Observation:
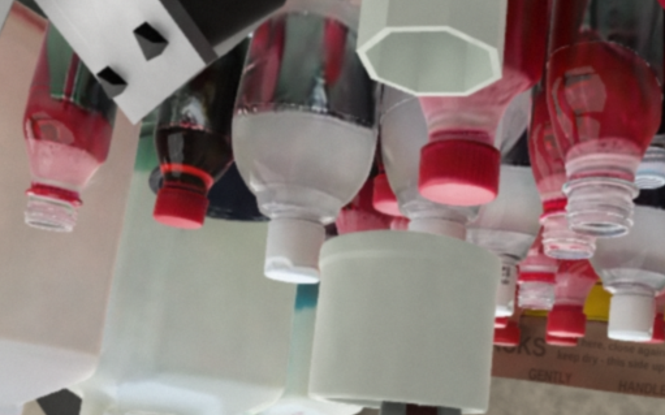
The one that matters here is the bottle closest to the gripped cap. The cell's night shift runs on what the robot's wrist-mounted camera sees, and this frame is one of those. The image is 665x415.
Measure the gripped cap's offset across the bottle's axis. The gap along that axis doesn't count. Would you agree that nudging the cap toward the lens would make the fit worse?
No
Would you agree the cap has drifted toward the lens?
No
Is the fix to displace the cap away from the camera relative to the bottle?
No
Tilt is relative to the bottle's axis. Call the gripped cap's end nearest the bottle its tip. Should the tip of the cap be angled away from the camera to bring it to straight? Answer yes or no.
no
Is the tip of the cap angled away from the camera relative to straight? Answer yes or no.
yes
